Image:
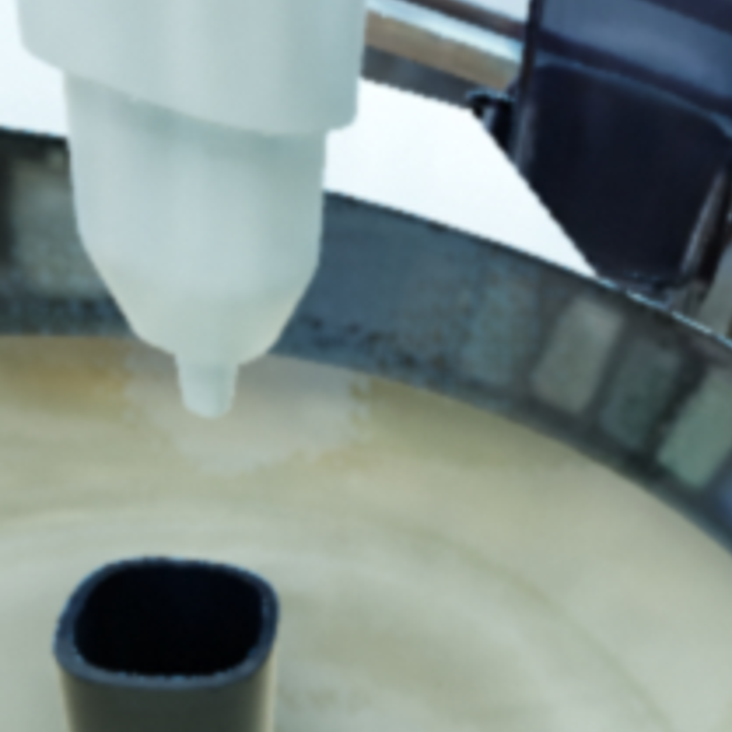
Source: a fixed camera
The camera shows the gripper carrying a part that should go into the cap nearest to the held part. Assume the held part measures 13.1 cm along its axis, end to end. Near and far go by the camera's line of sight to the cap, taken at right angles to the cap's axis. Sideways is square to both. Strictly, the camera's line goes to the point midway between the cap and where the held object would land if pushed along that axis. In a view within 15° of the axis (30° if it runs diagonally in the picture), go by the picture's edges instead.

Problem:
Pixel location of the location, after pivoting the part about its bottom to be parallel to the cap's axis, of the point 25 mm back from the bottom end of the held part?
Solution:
(208, 86)
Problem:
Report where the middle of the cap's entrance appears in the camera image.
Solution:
(174, 618)
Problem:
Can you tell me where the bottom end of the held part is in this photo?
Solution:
(208, 413)
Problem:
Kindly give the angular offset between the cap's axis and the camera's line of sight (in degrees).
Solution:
47°
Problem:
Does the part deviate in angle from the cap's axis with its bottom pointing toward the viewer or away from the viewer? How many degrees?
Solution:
Away, 1°
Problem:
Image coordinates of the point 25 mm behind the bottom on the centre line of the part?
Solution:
(204, 86)
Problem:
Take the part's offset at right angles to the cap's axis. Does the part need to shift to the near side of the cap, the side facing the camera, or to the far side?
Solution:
near
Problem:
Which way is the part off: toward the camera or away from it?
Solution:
Away from the camera, 6 mm.
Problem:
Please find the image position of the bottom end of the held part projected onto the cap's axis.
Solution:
(168, 450)
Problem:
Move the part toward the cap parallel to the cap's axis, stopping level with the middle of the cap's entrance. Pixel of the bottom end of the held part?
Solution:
(208, 574)
